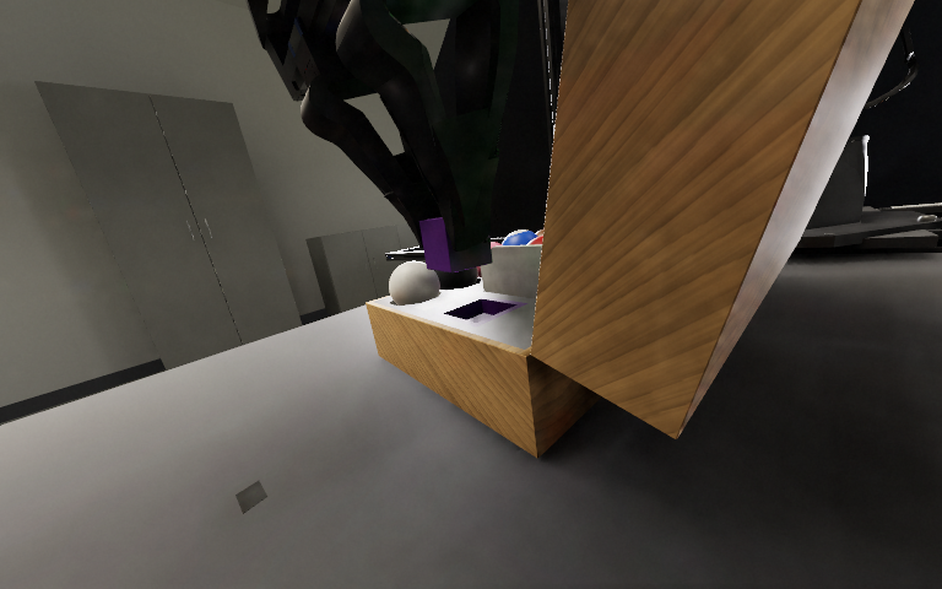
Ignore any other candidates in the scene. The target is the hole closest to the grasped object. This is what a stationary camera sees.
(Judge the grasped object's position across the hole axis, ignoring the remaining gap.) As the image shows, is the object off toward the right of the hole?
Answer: No

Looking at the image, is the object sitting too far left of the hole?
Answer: Yes

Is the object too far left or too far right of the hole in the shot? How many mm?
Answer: Left, 5.9 mm
